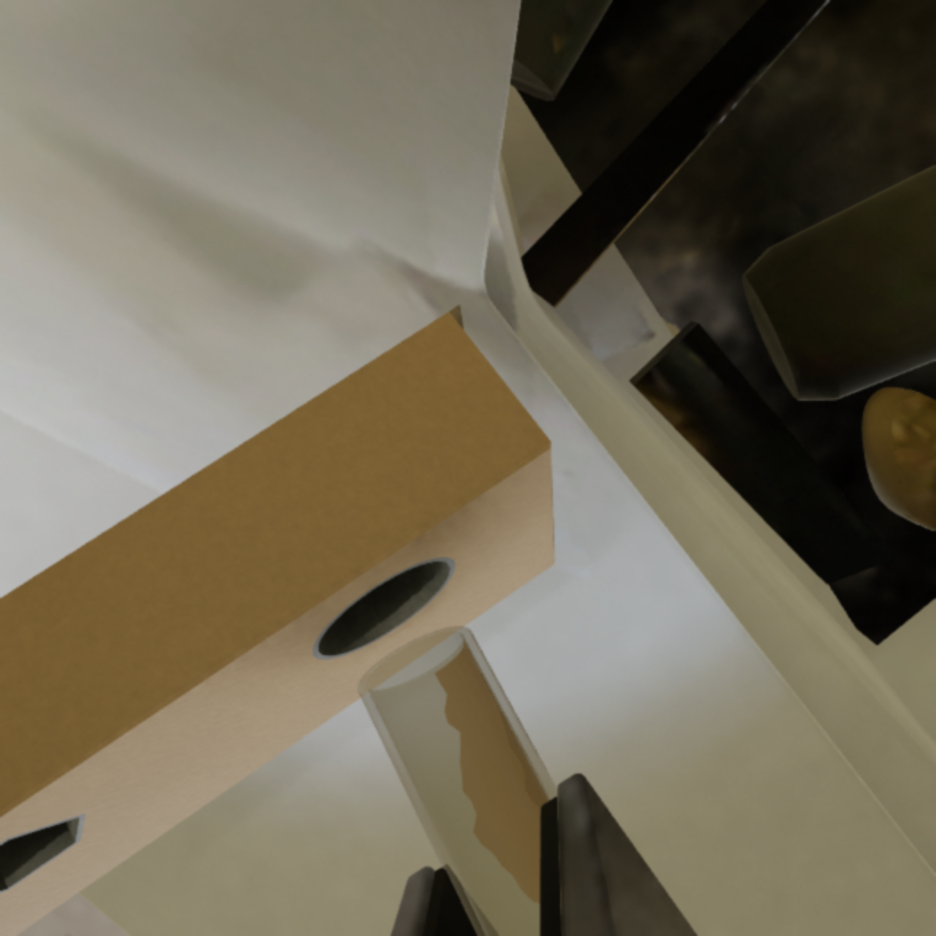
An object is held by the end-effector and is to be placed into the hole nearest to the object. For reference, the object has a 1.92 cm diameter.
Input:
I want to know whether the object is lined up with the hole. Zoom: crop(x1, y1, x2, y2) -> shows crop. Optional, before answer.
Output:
crop(240, 426, 750, 936)
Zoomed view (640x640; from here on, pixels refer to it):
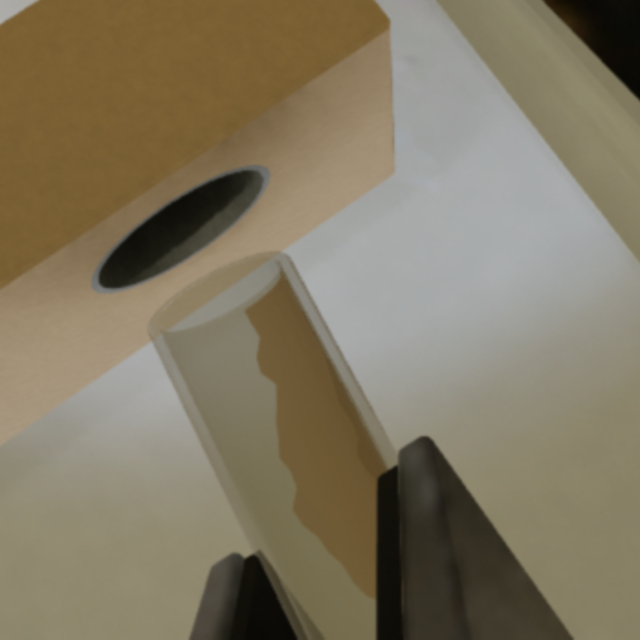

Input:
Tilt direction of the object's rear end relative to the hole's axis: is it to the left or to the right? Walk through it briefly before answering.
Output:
Leading end at (219, 294)
30 mm back along its center line: (338, 527)
If it were straight, that would be at (363, 513)
The difference has a component of 28.8 px to the left
At about 9.08 px/mm, that's 28.8 / 9.08 = 3.2 mm
Its rear end leans asin(3.2 / 30) = 6° that way, so its leading end points to the right
=> Left

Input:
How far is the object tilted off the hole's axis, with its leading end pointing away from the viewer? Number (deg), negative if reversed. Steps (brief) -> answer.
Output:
If it were straight, the object would be seen about 77° from end-on
It's seen about 73° from end-on
Its rear end leans 77 - 73 = 4° toward the viewer, so its leading end points away from the viewer
=> 4

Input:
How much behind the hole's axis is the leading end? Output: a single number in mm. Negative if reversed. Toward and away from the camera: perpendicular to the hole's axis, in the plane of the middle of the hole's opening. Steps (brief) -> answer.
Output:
Leading end at (219, 294), hole at (182, 230)
Gap along the axis ≈ 6.4 mm
Pushed straight in, it lands at (191, 251)
Its miss has a component of 21.9 px away from the viewer
Scale that way ≈ 2.29 px/mm
Offset = 21.9 / 2.29 = 9.6 mm
=> 9.6

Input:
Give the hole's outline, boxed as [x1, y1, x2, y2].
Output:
[98, 170, 263, 288]

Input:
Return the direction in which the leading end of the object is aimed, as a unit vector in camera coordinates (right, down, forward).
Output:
[-0.46, -0.78, 0.42]

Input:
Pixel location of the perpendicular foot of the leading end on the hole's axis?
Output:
(212, 275)
